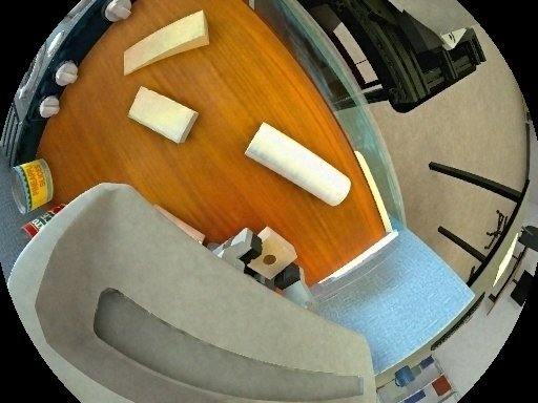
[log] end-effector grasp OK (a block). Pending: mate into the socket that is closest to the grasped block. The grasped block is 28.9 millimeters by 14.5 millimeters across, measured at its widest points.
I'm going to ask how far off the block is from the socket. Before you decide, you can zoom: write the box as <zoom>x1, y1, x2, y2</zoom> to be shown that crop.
<zoom>200, 220, 310, 330</zoom>
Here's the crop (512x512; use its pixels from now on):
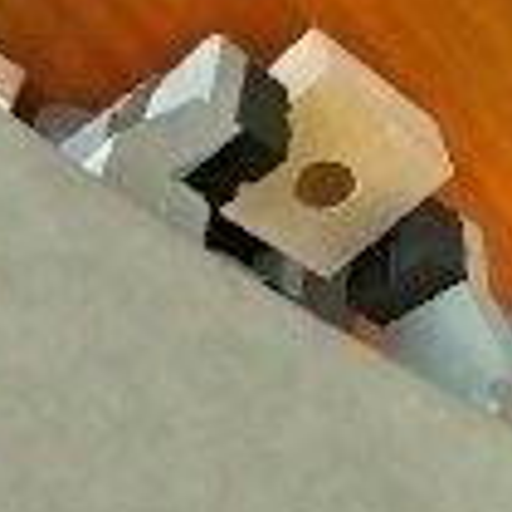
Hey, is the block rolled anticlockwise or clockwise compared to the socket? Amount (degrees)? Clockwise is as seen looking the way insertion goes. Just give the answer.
anticlockwise, 1°
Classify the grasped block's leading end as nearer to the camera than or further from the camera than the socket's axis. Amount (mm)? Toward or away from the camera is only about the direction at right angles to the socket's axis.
nearer, 2 mm
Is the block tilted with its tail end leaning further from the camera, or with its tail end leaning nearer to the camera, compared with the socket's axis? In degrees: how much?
further, 17°
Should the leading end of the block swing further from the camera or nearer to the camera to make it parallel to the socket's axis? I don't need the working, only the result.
further
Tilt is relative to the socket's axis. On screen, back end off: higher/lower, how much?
Higher, 13°
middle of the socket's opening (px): (244, 222)
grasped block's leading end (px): (260, 212)
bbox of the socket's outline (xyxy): [163, 142, 314, 298]
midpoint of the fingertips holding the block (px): (324, 153)
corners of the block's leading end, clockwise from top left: (194, 141), (319, 225), (327, 281), (191, 195)
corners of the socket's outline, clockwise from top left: (189, 142), (314, 228), (298, 298), (163, 213)
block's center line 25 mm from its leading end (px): (365, 117)
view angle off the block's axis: 62°
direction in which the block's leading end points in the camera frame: [-0.68, 0.70, 0.20]
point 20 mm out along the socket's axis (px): (321, 183)
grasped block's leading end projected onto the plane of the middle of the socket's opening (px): (235, 224)
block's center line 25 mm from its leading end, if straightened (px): (365, 158)
